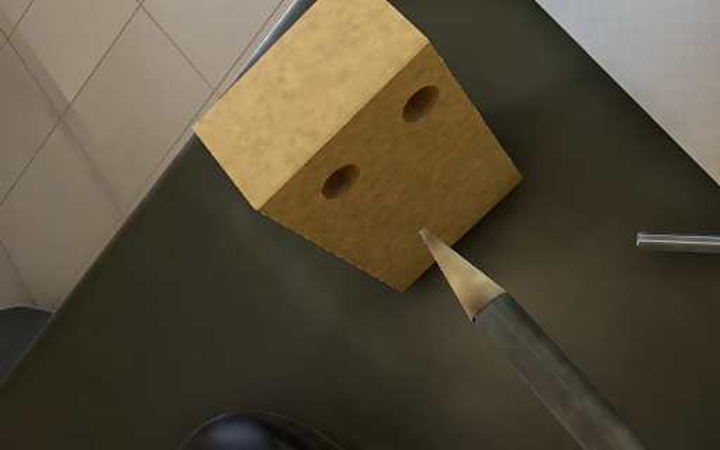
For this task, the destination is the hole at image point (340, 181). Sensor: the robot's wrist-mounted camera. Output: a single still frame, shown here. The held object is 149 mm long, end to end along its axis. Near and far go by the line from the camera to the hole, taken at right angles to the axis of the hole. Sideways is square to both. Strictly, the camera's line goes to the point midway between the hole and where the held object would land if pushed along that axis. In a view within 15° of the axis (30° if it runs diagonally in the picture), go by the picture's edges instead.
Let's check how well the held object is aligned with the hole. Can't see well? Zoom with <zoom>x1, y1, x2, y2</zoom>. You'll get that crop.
<zoom>180, 50, 560, 430</zoom>
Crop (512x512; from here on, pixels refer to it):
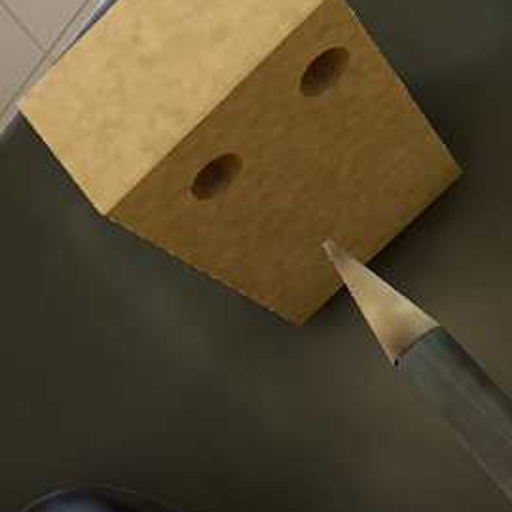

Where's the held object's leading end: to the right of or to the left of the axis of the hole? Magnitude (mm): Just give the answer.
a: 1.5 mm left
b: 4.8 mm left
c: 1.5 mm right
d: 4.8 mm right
d

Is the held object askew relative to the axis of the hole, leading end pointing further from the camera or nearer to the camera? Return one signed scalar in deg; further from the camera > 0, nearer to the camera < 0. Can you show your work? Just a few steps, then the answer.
Leading end at [326, 241]
20 mm back along its center line: [442, 371]
If it were straight, that would be at [439, 368]
The difference has a component of 5.4 px further from the camera
At about 2.6 px/mm, that's 5.4 / 2.6 = 2.1 mm
Its tail end leans asin(2.1 / 20) = 6° that way, so its leading end points nearer to the camera
=> -6

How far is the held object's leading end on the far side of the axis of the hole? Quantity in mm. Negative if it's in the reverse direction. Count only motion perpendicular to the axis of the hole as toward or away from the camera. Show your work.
Leading end at [326, 241], hole at [216, 177]
Gap along the axis ≈ 19.3 mm
Pushed straight in, it lands at [231, 136]
Its miss has a component of 21.1 px nearer to the camera
Scale that way ≈ 4.16 px/mm
Offset = 21.1 / 4.16 = 5.1 mm
=> -5.1

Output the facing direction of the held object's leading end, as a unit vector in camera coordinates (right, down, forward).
[-0.61, -0.70, 0.37]

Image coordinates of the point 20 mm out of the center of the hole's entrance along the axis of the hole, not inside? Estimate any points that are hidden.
[310, 285]

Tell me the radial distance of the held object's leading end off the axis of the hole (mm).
6.9 mm
